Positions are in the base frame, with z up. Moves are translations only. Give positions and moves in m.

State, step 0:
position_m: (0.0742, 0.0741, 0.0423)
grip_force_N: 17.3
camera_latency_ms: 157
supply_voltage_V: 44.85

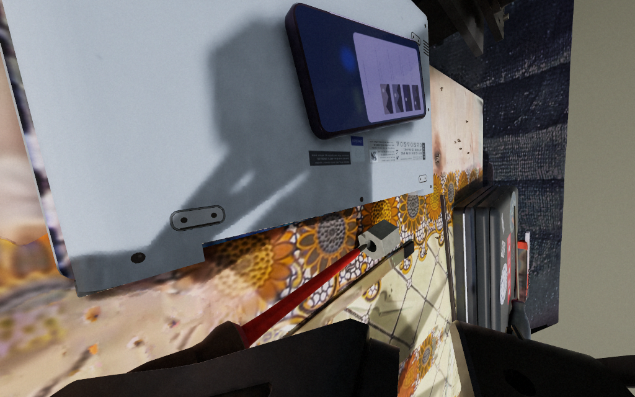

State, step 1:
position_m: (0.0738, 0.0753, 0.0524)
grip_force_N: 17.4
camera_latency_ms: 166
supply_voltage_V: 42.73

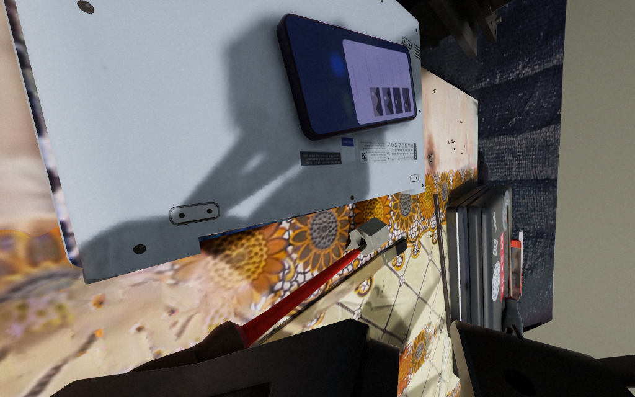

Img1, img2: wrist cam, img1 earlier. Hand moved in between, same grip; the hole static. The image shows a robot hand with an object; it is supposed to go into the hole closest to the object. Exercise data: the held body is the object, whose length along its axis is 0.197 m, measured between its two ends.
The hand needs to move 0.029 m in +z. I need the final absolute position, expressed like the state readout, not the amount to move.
(0.0738, 0.0753, 0.0814)

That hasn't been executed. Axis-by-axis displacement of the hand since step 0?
(-0.0004, 0.0012, 0.0101)
